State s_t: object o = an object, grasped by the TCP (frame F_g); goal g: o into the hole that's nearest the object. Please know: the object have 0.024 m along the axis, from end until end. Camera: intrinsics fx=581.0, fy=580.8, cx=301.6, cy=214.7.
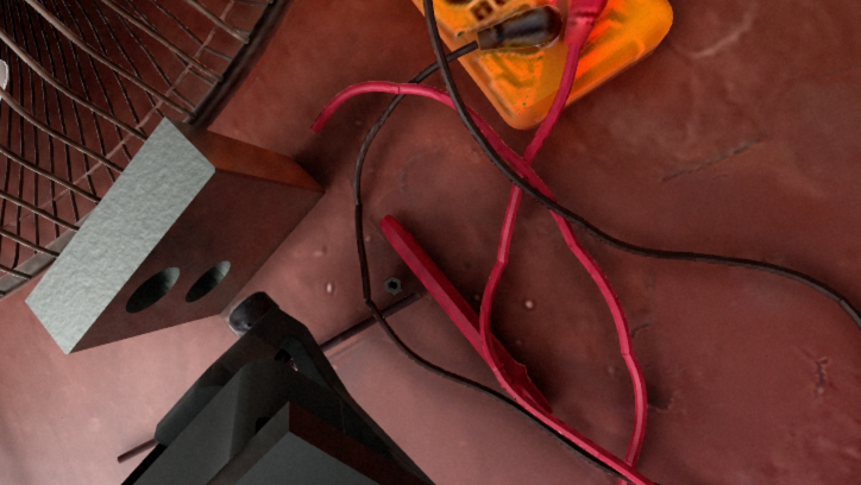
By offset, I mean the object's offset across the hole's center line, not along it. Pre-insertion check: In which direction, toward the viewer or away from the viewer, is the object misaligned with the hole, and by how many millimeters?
Away from the viewer, 9 mm

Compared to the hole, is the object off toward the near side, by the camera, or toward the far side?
Toward the far side, 9 mm.

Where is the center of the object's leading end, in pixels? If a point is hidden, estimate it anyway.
(244, 305)

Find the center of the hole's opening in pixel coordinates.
(208, 281)

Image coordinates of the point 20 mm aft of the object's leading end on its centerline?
(283, 349)

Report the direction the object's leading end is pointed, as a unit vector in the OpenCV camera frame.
[-0.68, -0.68, 0.28]

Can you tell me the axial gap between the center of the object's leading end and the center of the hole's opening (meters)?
0.012 m

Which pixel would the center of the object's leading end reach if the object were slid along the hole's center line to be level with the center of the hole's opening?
(221, 280)

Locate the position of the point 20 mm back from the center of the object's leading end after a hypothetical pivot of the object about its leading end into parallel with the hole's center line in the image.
(283, 349)
